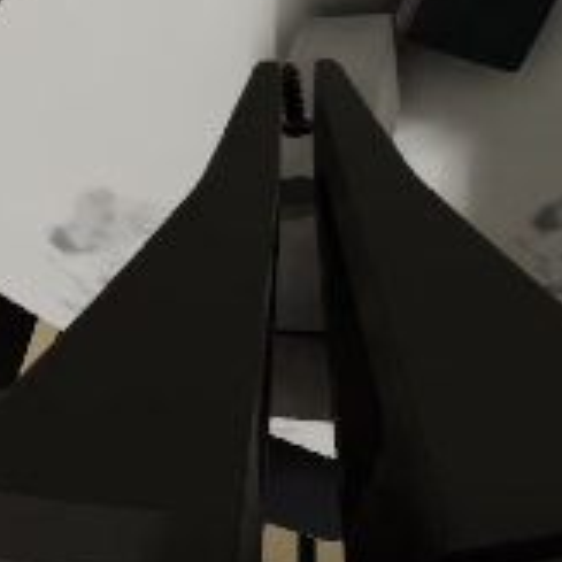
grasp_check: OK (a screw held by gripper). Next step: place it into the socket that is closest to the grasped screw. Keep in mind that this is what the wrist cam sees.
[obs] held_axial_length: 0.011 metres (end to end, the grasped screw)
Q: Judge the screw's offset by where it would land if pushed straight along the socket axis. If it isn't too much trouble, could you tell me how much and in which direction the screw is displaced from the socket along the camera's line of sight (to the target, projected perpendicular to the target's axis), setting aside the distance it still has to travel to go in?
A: 7.2 mm toward the camera
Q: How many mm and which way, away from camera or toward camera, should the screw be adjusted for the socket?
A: 7.2 mm away from the camera.
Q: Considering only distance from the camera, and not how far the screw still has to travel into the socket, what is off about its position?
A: It is too close to the camera
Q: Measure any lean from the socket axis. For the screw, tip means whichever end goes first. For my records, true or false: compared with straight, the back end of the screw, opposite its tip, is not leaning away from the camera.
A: False
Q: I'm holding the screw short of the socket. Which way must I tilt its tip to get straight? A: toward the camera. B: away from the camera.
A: B
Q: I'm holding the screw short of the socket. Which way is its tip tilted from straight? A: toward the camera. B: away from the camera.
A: A
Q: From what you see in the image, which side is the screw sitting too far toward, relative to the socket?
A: The right
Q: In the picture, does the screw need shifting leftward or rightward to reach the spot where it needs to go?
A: It needs shifting leftward.
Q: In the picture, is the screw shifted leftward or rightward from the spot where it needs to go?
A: It's shifted rightward.
